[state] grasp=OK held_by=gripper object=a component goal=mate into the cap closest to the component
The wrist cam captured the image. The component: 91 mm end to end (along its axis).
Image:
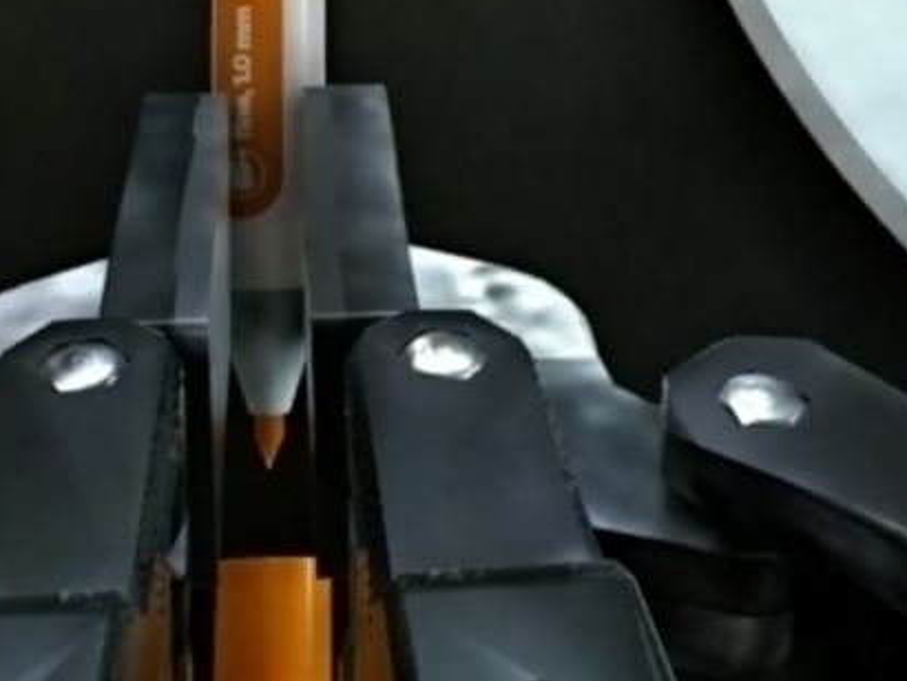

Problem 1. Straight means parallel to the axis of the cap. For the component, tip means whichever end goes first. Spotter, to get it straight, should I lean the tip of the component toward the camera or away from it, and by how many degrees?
Toward the camera, 18°
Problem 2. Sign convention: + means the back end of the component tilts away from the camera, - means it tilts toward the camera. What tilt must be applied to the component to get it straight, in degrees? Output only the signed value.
+18
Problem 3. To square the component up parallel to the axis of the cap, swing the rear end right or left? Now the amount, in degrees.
Right, 1 degree
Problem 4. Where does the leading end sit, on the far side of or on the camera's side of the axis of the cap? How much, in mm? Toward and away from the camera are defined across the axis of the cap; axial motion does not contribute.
Hard to tell from this view: somewhere between 17.0 mm to the camera's side and 4.0 mm to the camera's side. I'd look again from closer, or from another side.
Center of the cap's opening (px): [274, 561]
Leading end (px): [269, 470]
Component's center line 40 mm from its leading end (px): [267, 21]
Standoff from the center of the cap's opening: 6.9 mm
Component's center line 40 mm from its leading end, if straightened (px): [275, 51]
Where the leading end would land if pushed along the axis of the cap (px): [268, 555]
